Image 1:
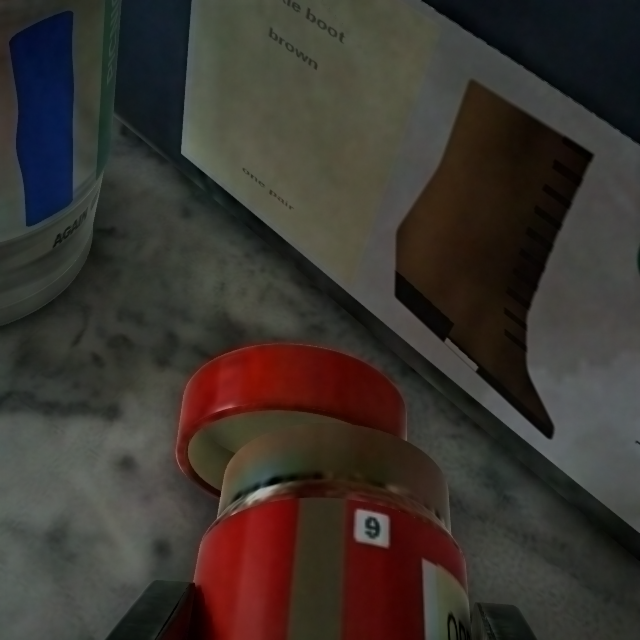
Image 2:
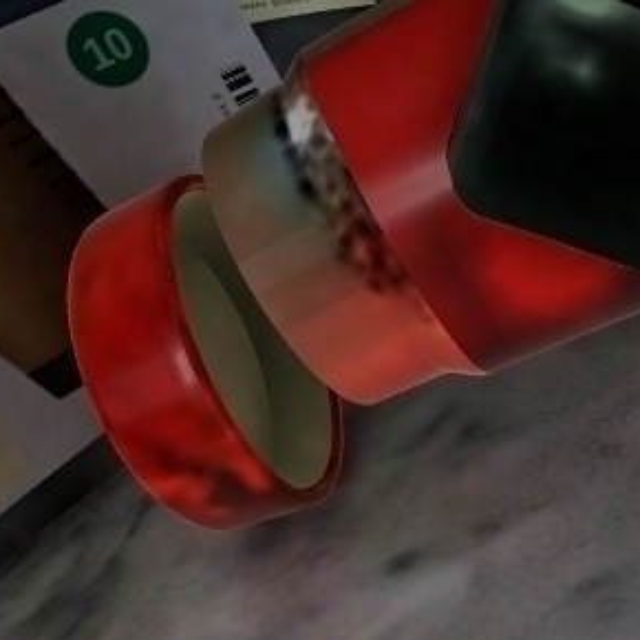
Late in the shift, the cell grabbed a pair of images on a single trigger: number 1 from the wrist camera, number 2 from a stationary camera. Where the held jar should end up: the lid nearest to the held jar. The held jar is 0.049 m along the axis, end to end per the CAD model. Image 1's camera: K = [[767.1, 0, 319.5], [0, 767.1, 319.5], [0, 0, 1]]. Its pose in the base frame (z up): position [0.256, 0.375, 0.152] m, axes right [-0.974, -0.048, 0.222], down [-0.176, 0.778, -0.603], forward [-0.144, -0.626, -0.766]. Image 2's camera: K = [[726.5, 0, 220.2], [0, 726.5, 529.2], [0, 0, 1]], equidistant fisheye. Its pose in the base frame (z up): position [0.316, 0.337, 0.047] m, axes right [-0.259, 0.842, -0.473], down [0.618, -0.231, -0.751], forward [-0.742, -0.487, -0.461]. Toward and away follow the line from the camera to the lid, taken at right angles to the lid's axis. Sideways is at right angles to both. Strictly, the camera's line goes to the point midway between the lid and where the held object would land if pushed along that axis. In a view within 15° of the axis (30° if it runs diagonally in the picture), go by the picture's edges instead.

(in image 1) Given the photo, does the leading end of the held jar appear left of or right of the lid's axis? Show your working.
Leading end at (335, 493), lid at (290, 467)
Gap along the axis ≈ 6.4 mm
Pushed straight in, it lands at (336, 461)
Its miss has a component of 45.4 px right
Scale that way ≈ 5.34 px/mm
Offset = 45.4 / 5.34 = 8.5 mm
Answer: Right
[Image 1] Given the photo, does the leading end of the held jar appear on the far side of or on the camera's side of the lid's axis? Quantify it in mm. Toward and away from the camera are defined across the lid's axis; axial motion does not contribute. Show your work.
Image 1: leading end at (335, 493), lid at (290, 467)
Image 2: leading end at (306, 258), lid at (268, 332)
Let g be the gap along the axis, d the offset away from image 1's camera, and s the offset to the right in image 1
s ≈ 8.5 mm
In image 1 it looks 3.9 mm out along the axis: 0.88 g + 0.47 d - 0.02 s = 3.9
In image 2 it looks -7.1 mm across the axis (down is positive): 0.89 d - 0.46 s = -7.1
Solving: g = 6.5 mm, d = -3.6 mm
Answer: 3.6 mm to the camera's side
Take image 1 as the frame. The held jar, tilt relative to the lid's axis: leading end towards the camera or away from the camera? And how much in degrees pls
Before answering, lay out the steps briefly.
If it were straight, the held jar would be seen about 64° from end-on
It's seen about 57° from end-on
Its tail end leans 64 - 57 = 7° towards the camera, so its leading end points away from the camera
Answer: 7 deg away
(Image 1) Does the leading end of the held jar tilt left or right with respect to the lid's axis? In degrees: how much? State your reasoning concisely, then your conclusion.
Leading end at (335, 493)
20 mm back along its center line: (329, 599)
If it were straight, that would be at (330, 605)
The difference has a component of 2.1 px left
At about 6.14 px/mm, that's 2.1 / 6.14 = 0.3 mm
Its tail end leans asin(0.3 / 20) = 1° that way, so its leading end points right
Answer: 1 deg right
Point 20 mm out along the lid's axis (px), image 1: (282, 571)
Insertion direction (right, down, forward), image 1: [0.05, -0.78, 0.63]
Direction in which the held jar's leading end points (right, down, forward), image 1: [0.06, -0.69, 0.72]
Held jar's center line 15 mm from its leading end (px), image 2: (409, 203)
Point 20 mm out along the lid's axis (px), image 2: (420, 275)
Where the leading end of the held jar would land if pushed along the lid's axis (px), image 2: (262, 276)
